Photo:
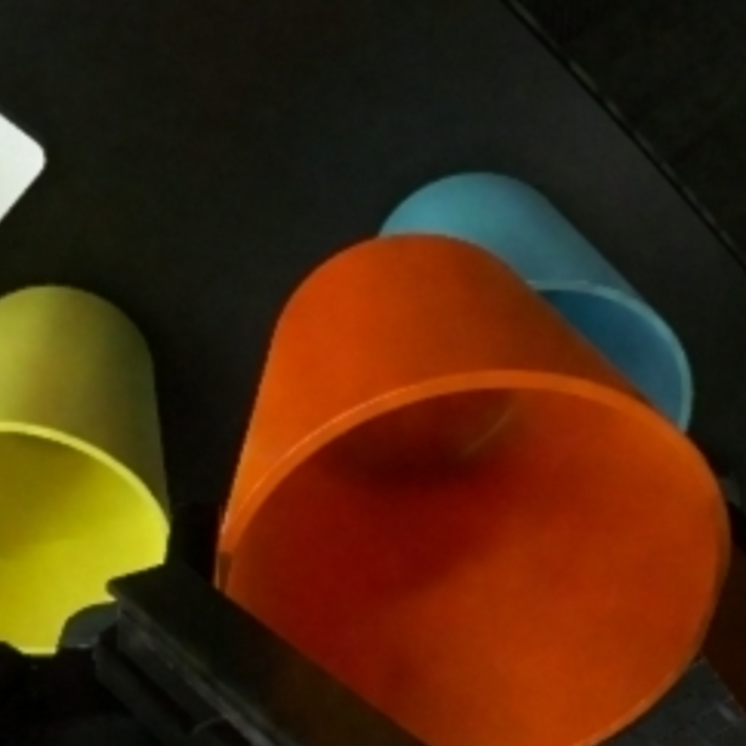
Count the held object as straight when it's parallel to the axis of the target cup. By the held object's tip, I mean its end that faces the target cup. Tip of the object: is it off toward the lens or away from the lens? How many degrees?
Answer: Away from the lens, 7°
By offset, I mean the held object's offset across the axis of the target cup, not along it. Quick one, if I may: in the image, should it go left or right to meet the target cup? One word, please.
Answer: right
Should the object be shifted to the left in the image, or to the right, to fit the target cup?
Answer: It should be shifted to the right.
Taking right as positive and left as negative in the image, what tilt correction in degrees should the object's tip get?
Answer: 2°
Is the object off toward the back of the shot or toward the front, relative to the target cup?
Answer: Toward the front
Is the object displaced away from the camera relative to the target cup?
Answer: No
